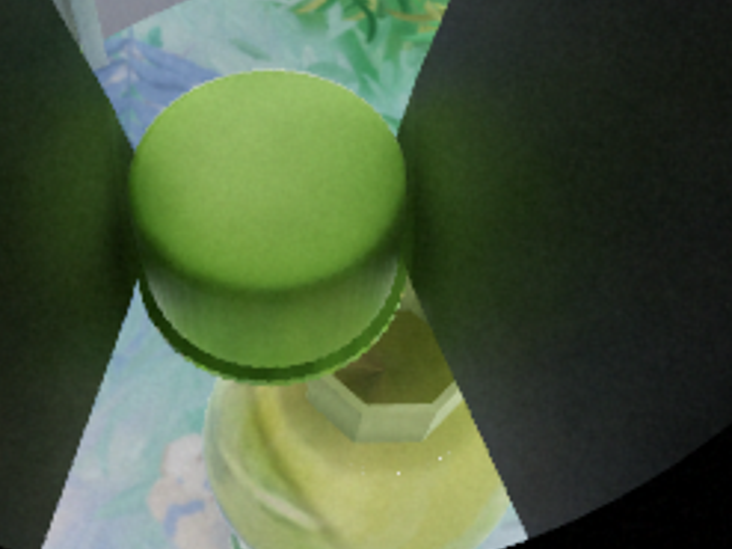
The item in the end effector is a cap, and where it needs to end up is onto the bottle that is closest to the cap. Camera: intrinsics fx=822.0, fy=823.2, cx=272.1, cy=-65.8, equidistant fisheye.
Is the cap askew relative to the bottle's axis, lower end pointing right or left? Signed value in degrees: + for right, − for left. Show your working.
Lower end at (272, 261)
10 mm back along its center line: (269, 218)
If it were straight, that would be at (271, 220)
The difference has a component of 1.9 px left
At about 8.91 px/mm, that's 1.9 / 8.91 = 0.2 mm
Its rear end leans asin(0.2 / 10) = 1° that way, so its lower end points right
Final answer: 1
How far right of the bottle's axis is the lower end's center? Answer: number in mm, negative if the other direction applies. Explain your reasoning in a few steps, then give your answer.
Lower end at (272, 261), bottle at (396, 334)
Gap along the axis ≈ 22.7 mm
Pushed straight on, it lands at (273, 334)
Its miss has a component of 122.2 px left
Scale that way ≈ 6.95 px/mm
Offset = 122.2 / 6.95 = 17.6 mm
Final answer: -17.6
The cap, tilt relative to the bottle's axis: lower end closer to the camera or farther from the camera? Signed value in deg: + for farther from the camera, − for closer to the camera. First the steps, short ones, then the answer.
If it were straight, the cap would be seen about 28° from end-on
It's seen about 30° from end-on
Its rear end leans 30 - 28 = 2° farther from the camera, so its lower end points closer to the camera
Final answer: -2
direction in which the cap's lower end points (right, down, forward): [0.03, 0.79, 0.61]
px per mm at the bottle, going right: 6.9
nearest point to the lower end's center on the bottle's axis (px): (417, 261)
